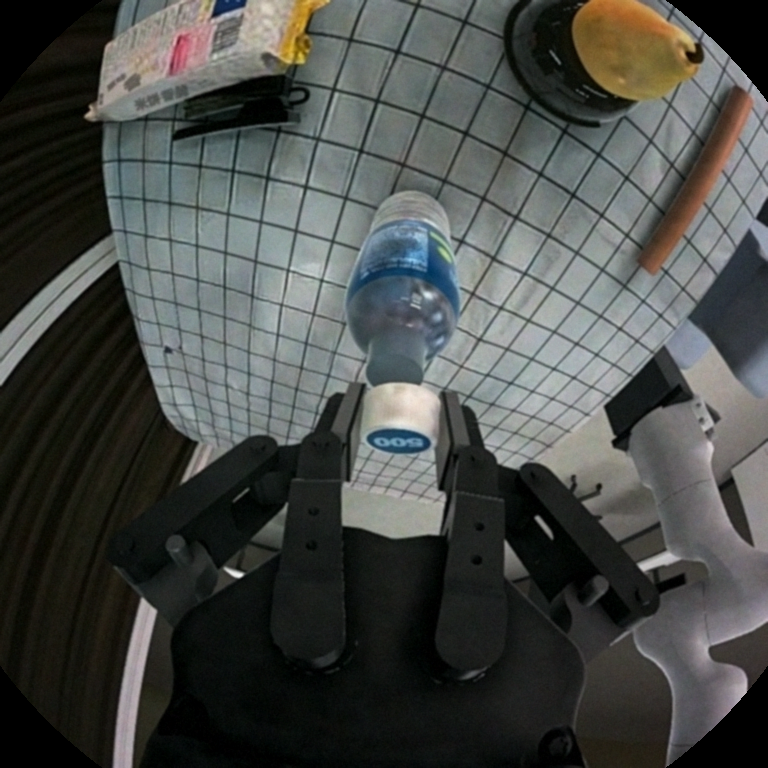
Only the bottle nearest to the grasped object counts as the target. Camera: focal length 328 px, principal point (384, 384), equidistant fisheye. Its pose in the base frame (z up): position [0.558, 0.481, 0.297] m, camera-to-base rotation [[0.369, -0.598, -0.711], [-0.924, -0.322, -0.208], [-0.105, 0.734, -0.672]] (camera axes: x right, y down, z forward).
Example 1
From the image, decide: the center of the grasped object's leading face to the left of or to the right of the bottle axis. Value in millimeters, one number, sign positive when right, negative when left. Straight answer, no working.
4.3

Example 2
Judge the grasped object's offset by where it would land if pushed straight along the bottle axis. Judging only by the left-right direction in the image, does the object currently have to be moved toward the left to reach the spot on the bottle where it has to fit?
Yes

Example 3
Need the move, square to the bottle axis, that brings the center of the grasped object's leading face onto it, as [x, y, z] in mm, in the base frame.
[0.6, 4.8, 0.0]

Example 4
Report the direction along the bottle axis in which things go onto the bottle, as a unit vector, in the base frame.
[0.00, 0.00, -1.00]

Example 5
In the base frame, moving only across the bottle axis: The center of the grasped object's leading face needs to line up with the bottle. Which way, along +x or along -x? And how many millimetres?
0.6 mm +x

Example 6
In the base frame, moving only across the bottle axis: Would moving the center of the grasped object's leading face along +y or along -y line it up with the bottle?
+y

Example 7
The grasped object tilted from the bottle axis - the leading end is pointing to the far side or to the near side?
near side

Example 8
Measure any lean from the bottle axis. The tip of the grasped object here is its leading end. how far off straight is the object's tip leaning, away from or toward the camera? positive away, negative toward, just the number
-10°

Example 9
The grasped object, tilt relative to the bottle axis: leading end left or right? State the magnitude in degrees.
1° left

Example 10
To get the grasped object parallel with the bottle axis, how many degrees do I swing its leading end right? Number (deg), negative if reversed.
1

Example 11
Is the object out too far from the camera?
Yes

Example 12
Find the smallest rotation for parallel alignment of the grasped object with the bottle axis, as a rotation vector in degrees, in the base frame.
[-4, 9, 0]

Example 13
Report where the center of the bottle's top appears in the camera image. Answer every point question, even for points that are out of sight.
(394, 375)

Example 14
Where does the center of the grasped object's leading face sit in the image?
(402, 403)

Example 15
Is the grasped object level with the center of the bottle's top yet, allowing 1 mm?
no

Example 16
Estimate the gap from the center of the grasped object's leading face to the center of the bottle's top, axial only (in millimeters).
13.3

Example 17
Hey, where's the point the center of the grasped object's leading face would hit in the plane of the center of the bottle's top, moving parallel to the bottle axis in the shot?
(404, 380)

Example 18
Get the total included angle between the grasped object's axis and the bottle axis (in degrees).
10
